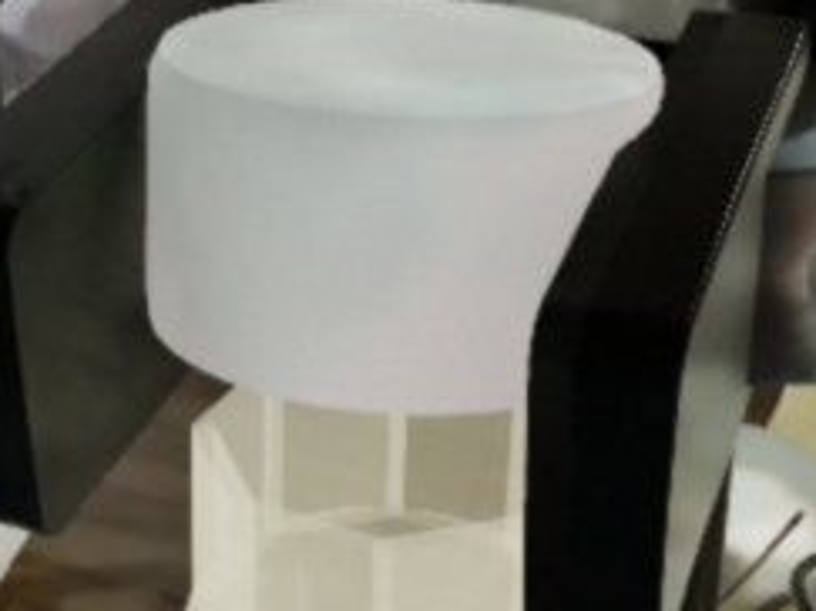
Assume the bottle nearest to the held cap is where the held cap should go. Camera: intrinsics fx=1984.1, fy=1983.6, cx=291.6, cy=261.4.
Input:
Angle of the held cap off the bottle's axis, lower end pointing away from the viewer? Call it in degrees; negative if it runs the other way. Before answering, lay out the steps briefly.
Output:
If it were straight, the held cap would be seen about 62° from end-on
It's seen about 69° from end-on
Its top leans 69 - 62 = 7° away from the viewer, so its lower end points toward the viewer
Answer: -7

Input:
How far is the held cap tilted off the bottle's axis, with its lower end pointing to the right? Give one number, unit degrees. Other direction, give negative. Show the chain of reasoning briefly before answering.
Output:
Lower end at (394, 314)
10 mm back along its center line: (403, 158)
If it were straight, that would be at (399, 164)
The difference has a component of 3.4 px to the right
At about 16.87 px/mm, that's 3.4 / 16.87 = 0.2 mm
Its top leans asin(0.2 / 10) = 1° that way, so its lower end points to the left
Answer: -1

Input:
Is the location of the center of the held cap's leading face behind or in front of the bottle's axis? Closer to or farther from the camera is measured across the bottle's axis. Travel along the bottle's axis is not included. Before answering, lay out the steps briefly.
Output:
Lower end at (394, 314), bottle at (393, 437)
Gap along the axis ≈ 7.4 mm
Pushed straight on, it lands at (391, 417)
Its miss has a component of 19.1 px away from the viewer
Scale that way ≈ 8.29 px/mm
Offset = 19.1 / 8.29 = 2.3 mm
Answer: behind
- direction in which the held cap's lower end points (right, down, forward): [-0.03, 0.94, 0.34]
